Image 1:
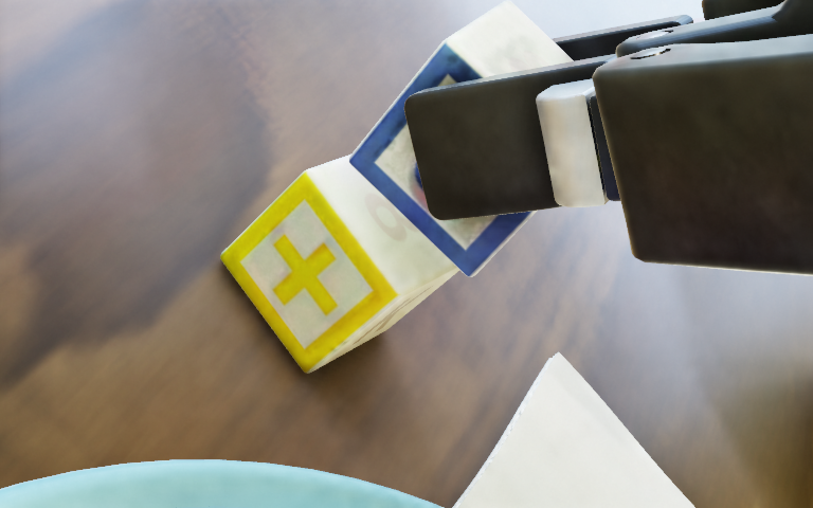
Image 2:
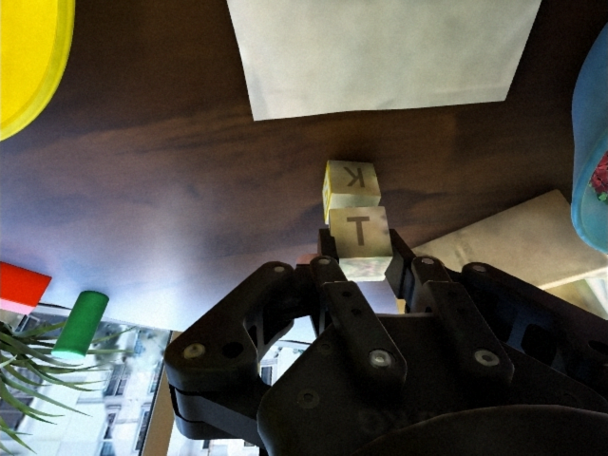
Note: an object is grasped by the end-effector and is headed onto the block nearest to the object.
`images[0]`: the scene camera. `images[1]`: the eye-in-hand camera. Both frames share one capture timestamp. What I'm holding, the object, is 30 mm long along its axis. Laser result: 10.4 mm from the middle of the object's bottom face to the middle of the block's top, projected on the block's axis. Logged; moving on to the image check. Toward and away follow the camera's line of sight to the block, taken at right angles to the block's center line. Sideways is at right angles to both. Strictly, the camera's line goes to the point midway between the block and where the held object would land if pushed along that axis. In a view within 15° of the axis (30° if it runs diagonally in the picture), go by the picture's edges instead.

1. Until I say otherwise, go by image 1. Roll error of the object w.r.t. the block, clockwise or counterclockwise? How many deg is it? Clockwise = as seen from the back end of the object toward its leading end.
8° counterclockwise

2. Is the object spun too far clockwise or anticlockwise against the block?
anticlockwise
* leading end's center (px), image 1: (439, 192)
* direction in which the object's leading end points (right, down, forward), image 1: [-0.56, 0.61, 0.56]
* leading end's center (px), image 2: (354, 222)

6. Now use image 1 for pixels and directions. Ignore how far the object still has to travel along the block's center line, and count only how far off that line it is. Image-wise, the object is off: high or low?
Low

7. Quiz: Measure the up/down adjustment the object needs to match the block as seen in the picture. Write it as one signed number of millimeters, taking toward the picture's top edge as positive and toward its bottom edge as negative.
+2.5 mm
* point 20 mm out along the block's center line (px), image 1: (465, 150)
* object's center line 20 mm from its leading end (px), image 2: (358, 253)
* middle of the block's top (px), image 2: (351, 211)
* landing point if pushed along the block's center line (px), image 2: (352, 208)

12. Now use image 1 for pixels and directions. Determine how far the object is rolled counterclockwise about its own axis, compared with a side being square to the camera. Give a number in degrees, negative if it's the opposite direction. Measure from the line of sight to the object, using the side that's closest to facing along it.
-4
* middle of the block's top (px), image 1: (396, 213)
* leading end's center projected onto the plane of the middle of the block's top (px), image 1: (404, 223)

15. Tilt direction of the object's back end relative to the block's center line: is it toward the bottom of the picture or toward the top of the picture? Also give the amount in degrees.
6° up

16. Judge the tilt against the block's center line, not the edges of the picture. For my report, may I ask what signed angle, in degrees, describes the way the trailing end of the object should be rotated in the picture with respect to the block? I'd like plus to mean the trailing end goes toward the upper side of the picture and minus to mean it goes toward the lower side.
-6°
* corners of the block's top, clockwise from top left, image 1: (304, 168), (389, 135), (479, 254), (403, 299)

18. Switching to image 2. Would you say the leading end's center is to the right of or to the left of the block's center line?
right

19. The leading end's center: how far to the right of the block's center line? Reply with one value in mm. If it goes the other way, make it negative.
+0.6
